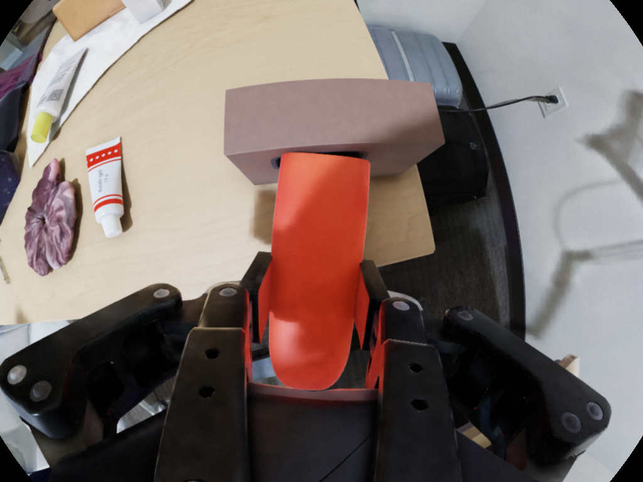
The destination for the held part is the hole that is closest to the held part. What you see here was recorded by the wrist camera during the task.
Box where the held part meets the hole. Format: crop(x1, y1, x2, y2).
crop(180, 90, 550, 460)
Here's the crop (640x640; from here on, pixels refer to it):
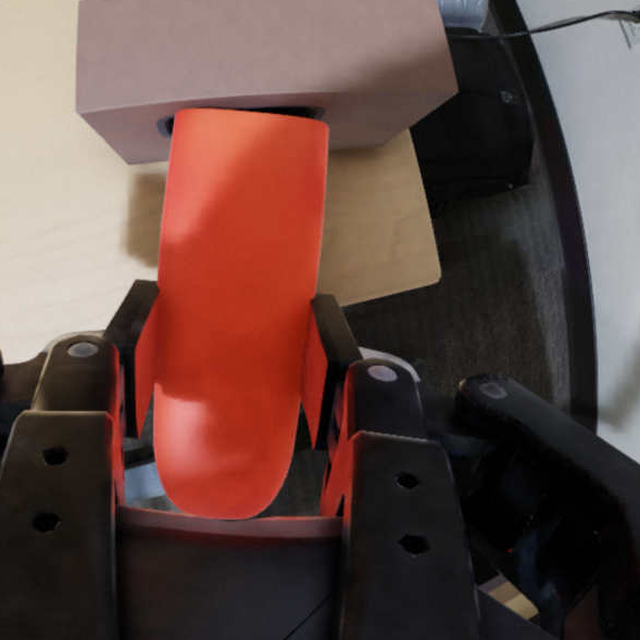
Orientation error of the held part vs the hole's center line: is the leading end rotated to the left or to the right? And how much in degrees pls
10° right
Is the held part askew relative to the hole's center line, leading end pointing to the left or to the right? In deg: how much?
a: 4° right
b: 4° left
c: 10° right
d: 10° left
c
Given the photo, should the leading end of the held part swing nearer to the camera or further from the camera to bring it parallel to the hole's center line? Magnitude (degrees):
3° nearer
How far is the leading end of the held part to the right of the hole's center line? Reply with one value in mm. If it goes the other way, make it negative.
+3
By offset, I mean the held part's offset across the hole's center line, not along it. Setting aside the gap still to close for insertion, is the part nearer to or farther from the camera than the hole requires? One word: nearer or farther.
nearer
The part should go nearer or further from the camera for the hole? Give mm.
Further, 8 mm.
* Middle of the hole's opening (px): (240, 122)
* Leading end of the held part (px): (251, 124)
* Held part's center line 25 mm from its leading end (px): (243, 215)
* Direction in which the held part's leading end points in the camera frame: [0.09, -1.00, 0.05]
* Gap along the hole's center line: 4 mm
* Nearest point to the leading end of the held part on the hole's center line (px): (241, 133)
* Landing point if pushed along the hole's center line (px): (250, 112)
